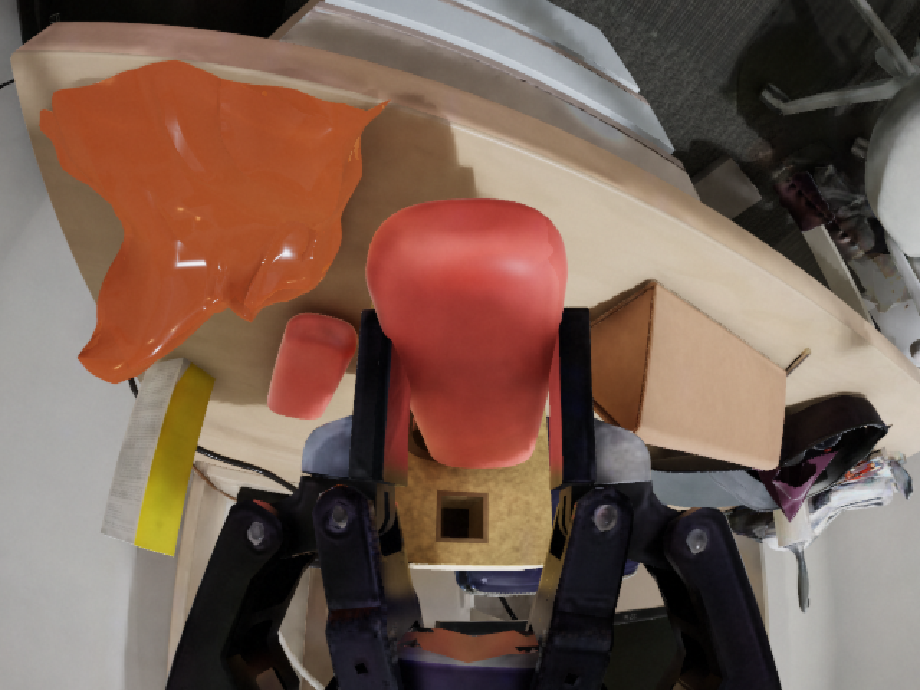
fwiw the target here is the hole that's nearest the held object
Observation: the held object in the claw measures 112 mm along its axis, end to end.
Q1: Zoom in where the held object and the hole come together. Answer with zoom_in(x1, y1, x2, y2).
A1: zoom_in(290, 50, 770, 530)
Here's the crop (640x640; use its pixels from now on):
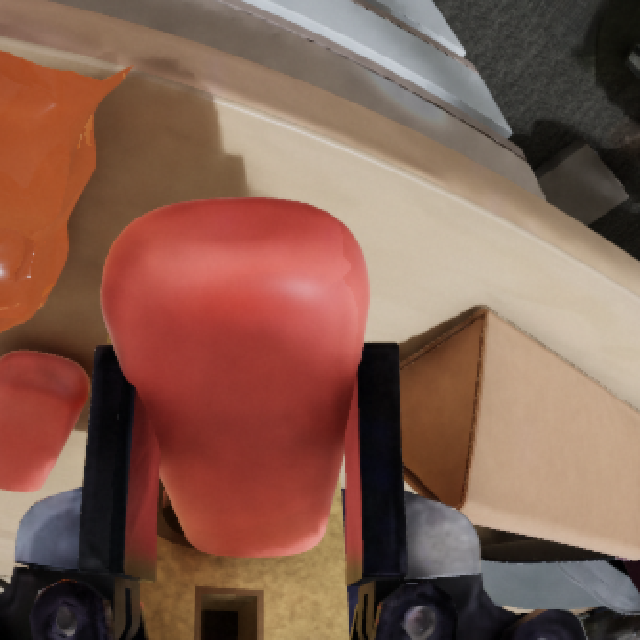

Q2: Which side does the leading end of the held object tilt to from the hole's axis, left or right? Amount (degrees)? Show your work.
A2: Leading end at (254, 520)
50 mm back along its center line: (248, 443)
If it were straight, that would be at (308, 446)
The difference has a component of 58.7 px left
At about 4.53 px/mm, that's 58.7 / 4.53 = 13.0 mm
Its tail end leans asin(13.0 / 50) = 15° that way, so its leading end points right
Final answer: right, 15°

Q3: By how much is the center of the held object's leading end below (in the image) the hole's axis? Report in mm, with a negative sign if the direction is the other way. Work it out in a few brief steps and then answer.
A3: Leading end at (254, 520), hole at (231, 507)
Gap along the axis ≈ 6.6 mm
Pushed straight in, it lands at (249, 527)
Its miss has a component of 18.6 px down in the image
Scale that way ≈ 3.15 px/mm
Offset = 18.6 / 3.15 = 5.9 mm
Final answer: 5.9
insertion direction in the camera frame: [-0.19, 0.50, 0.84]
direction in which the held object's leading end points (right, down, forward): [0.07, 0.52, 0.85]
